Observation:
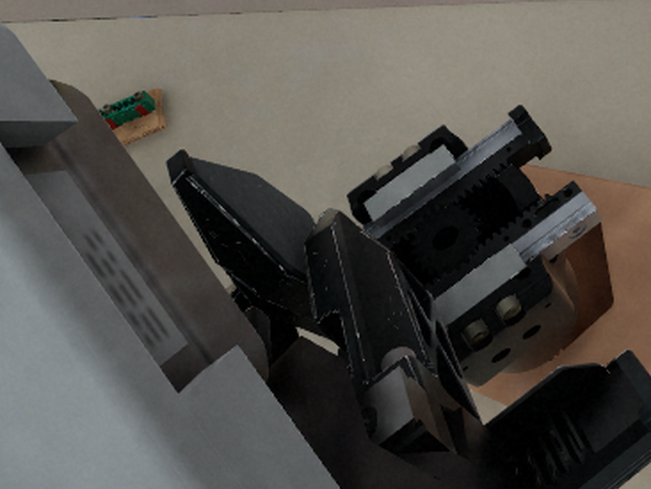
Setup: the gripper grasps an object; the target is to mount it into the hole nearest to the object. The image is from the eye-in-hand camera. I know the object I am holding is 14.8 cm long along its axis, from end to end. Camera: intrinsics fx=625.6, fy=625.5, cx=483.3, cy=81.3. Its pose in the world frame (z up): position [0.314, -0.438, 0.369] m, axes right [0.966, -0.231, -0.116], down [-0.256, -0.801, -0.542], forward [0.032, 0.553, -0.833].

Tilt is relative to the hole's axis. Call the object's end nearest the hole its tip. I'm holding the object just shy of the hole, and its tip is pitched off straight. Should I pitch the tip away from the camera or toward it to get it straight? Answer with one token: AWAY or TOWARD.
TOWARD
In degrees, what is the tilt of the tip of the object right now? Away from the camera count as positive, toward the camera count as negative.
+10°
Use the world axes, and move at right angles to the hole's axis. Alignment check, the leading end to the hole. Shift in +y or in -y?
+y
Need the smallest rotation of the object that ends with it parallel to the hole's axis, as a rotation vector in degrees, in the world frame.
[3, -15, 2]
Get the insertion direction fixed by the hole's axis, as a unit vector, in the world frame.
[0.44, 0.00, -0.90]
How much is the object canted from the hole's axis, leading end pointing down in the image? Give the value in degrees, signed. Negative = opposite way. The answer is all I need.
11
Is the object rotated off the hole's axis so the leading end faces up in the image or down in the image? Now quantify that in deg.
11° down
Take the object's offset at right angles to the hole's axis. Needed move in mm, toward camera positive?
4.8 mm
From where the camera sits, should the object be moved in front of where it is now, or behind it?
in front
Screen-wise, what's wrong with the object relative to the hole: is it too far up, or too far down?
It's too far down on the screen.
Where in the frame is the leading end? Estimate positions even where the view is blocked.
(513, 300)
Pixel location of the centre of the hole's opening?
(540, 272)
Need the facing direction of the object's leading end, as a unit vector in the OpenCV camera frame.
[0.32, 0.53, 0.79]
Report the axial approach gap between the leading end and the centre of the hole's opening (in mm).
6.2
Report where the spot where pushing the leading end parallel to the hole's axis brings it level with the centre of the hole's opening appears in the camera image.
(521, 302)
